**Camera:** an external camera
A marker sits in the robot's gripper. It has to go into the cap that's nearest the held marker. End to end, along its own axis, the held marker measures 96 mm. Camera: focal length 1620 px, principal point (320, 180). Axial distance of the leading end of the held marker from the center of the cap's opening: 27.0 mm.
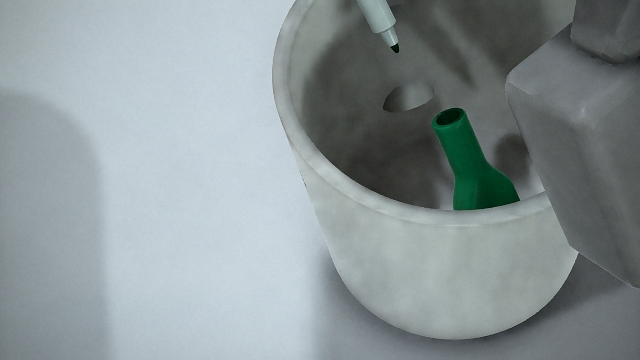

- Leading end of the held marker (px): (398, 52)
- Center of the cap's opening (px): (448, 117)
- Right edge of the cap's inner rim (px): (459, 112)
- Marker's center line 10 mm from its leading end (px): (381, 21)
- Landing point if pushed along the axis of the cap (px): (433, 132)
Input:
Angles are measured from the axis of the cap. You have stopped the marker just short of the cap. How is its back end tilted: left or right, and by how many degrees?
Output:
Left, 3°
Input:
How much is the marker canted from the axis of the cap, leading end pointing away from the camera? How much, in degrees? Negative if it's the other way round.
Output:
-8
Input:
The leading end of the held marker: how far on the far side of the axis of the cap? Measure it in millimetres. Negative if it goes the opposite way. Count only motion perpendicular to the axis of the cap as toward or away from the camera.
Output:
-4.1
